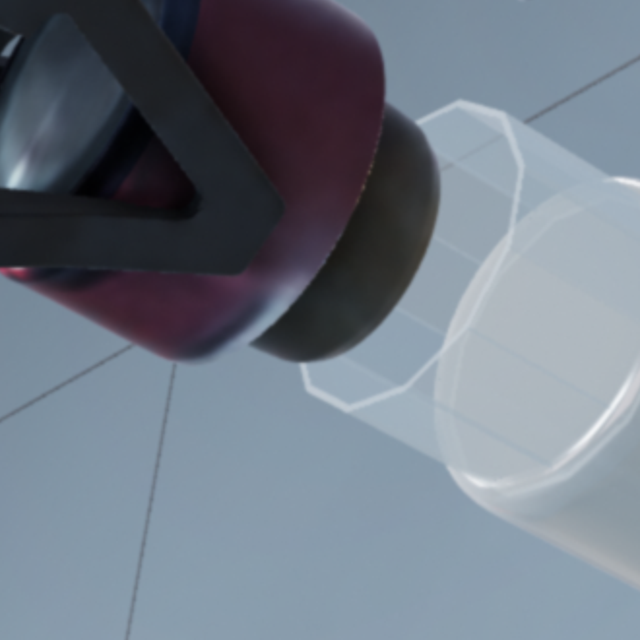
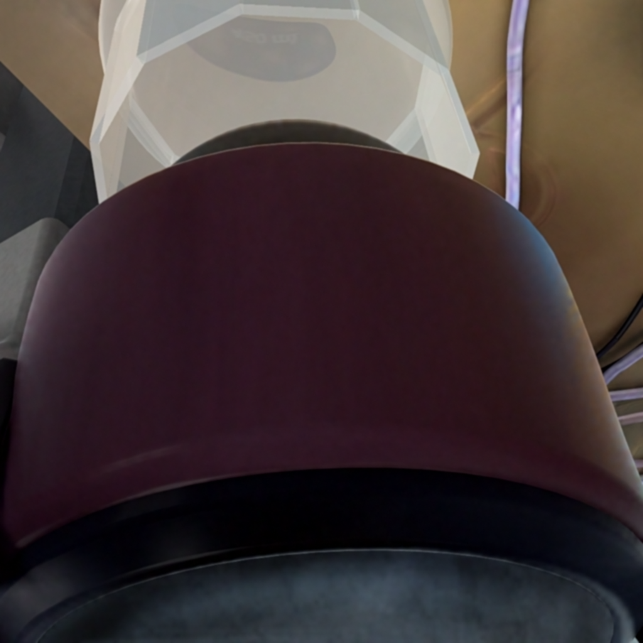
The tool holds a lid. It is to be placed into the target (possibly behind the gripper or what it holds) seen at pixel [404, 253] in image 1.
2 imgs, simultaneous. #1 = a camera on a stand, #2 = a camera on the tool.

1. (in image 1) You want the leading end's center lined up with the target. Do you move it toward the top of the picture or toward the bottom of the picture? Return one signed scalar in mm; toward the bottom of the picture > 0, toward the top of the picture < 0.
-3.0

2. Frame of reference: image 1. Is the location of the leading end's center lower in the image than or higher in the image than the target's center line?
lower

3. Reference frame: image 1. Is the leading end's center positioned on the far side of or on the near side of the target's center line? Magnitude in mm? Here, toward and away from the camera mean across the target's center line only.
near side, 0.9 mm

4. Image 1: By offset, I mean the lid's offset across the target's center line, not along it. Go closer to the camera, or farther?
Farther.
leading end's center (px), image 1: (360, 247)
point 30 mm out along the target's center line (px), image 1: (276, 180)
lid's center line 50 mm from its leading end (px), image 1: (134, 123)
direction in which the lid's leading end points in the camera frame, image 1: [0.80, 0.42, 0.43]
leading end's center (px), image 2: (294, 241)
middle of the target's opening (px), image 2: (288, 189)
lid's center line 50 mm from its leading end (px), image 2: (314, 537)
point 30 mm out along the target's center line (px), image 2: (298, 325)
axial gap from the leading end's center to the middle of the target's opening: 9.2 mm
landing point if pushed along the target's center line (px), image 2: (291, 204)
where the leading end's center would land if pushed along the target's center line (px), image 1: (398, 269)
